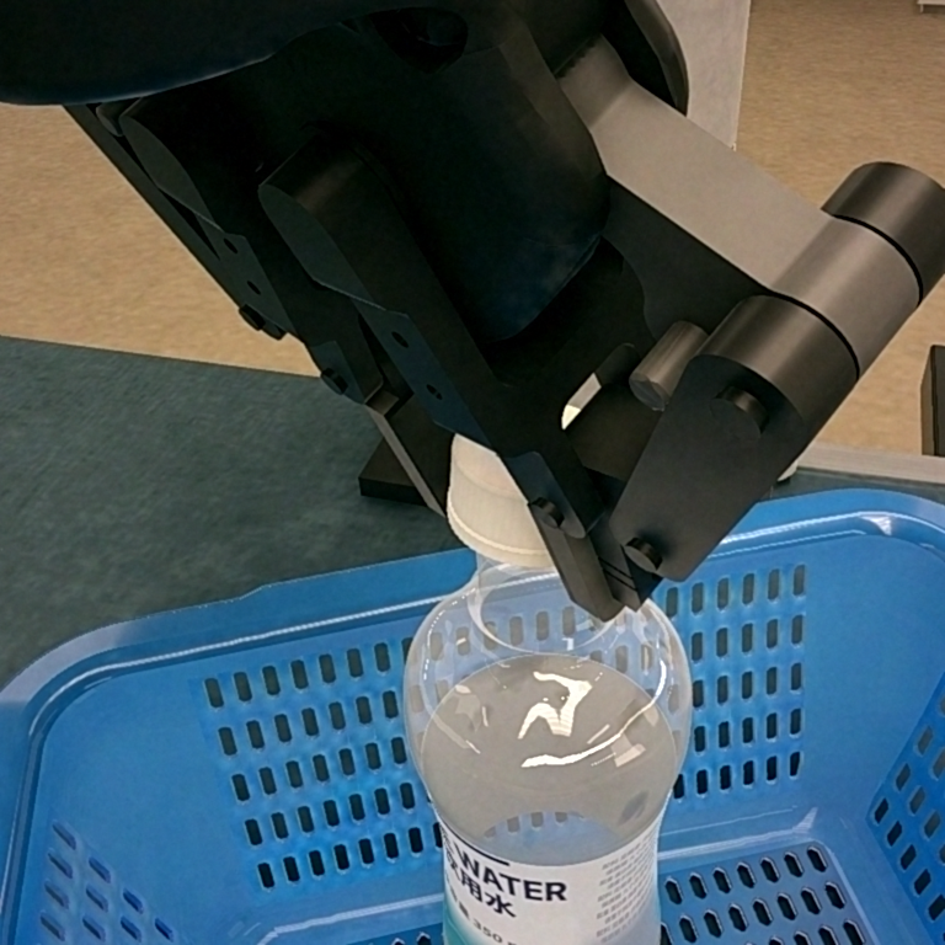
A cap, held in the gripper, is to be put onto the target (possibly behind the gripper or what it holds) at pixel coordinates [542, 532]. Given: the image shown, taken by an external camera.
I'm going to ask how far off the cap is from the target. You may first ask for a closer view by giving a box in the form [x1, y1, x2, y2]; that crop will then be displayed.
[380, 390, 660, 670]
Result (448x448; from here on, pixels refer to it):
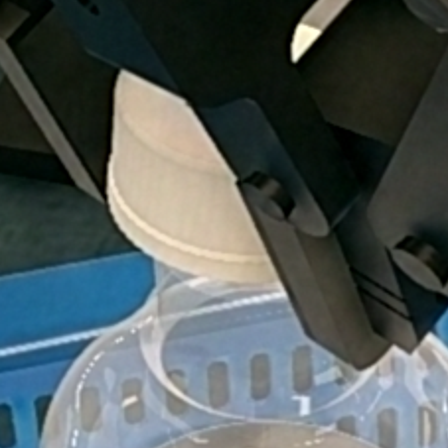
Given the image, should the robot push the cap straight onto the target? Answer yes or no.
No. Tilt the cap's tail end 4 degrees left and 2 degrees closer to the camera, pivoting on its lower end. Shift the cap 1.8 mm right and 1.8 mm farther from the camera. Then push it straight on.
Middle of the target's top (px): [260, 227]
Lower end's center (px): [244, 193]
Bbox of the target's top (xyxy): [153, 158, 368, 303]
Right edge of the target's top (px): [370, 225]
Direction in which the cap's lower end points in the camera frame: [-0.02, 0.80, 0.60]
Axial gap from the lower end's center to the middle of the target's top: 6.9 mm
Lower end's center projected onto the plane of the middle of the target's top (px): [245, 238]
